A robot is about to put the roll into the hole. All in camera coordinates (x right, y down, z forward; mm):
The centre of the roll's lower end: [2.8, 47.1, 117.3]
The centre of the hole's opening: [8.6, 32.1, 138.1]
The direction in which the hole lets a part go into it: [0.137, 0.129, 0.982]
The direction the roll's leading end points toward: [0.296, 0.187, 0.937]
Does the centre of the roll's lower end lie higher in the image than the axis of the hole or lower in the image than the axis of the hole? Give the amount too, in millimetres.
Lower, 17.6 mm
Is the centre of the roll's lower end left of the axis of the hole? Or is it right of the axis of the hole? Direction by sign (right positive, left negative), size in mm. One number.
-3.2
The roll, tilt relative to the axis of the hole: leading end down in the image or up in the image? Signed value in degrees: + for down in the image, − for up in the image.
4
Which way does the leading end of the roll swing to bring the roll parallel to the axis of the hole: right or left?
Left
